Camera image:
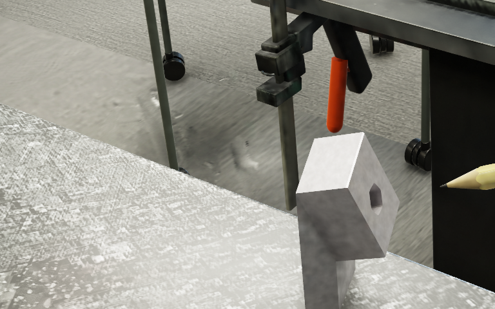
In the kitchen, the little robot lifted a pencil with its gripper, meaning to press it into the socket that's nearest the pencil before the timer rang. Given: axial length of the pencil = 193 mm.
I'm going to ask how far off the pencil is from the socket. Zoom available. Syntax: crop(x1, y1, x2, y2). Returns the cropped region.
crop(295, 90, 495, 290)
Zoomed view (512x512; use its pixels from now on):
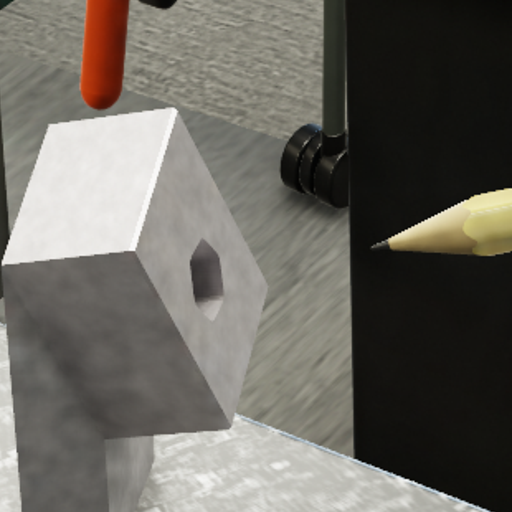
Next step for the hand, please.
Swing the pencil's tail end 5° down in the image, pivoting on its leading end. Shift the pencil 1.9 mm down in the image. Then slide it straight in.
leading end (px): (370, 248)
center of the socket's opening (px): (207, 279)
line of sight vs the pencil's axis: 70°
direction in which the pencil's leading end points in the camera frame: [-0.85, 0.20, 0.49]
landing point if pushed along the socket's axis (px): (208, 265)
